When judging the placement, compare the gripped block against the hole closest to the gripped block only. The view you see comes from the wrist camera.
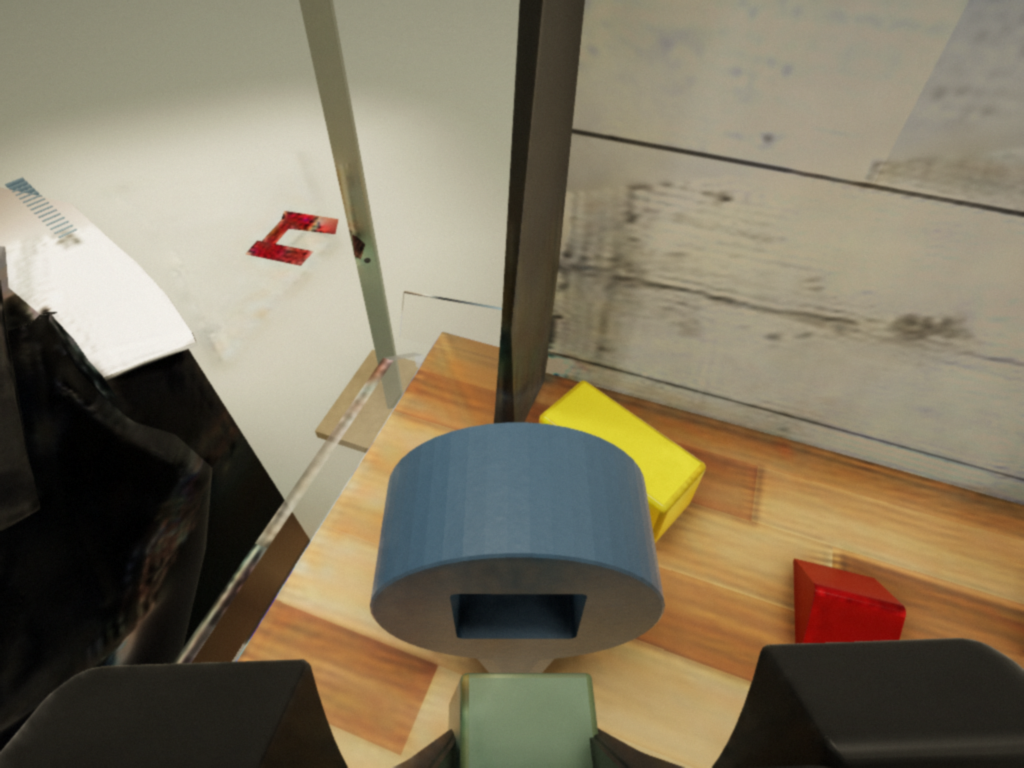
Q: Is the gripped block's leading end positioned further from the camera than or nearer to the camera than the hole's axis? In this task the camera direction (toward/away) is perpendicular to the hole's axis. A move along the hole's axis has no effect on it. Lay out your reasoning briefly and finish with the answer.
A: Leading end at (516, 687), hole at (517, 618)
Gap along the axis ≈ 17.0 mm
Pushed straight in, it lands at (516, 615)
Its miss has a component of 2.4 px nearer to the camera
Scale that way ≈ 1.36 px/mm
Offset = 2.4 / 1.36 = 1.8 mm
=> Nearer
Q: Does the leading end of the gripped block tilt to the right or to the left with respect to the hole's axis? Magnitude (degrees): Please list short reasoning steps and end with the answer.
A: Leading end at (516, 687)
10 mm back along its center line: (518, 734)
If it were straight, that would be at (516, 734)
The difference has a component of 1.5 px to the right
At about 4.35 px/mm, that's 1.5 / 4.35 = 0.3 mm
Its back end leans asin(0.3 / 10) = 2° that way, so its leading end points to the left
=> 2 degrees left
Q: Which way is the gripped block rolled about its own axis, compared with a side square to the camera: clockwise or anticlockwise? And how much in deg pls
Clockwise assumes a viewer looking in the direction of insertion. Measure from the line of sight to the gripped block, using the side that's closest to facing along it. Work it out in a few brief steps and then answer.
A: Across its leading end, its midline runs from (453, 687) to (576, 687)
Square to the camera, that would run from (453, 689) to (578, 684)
So it's rolled about 10° clockwise
=> 10 degrees clockwise
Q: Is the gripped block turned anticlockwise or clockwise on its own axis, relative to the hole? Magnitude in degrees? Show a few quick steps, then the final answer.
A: Across its leading end, its midline runs from (453, 687) to (576, 687)
Matched to the hole, that would run from (453, 689) to (578, 684)
So it's rolled about 9° clockwise
=> 9 degrees clockwise
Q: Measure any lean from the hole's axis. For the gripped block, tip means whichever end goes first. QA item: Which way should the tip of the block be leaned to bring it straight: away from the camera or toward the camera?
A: The tip should be leaned 2° away from the camera.
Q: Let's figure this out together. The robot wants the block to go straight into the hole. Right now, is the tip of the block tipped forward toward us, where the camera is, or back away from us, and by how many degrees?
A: Forward toward us, 2 degrees.
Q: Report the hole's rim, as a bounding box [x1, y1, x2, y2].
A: [448, 594, 587, 638]
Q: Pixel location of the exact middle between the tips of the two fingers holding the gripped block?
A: (516, 743)
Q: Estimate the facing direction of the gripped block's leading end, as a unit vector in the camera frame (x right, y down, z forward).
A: [-0.04, -0.78, 0.62]
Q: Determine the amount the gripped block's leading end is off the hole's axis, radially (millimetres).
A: 1.8
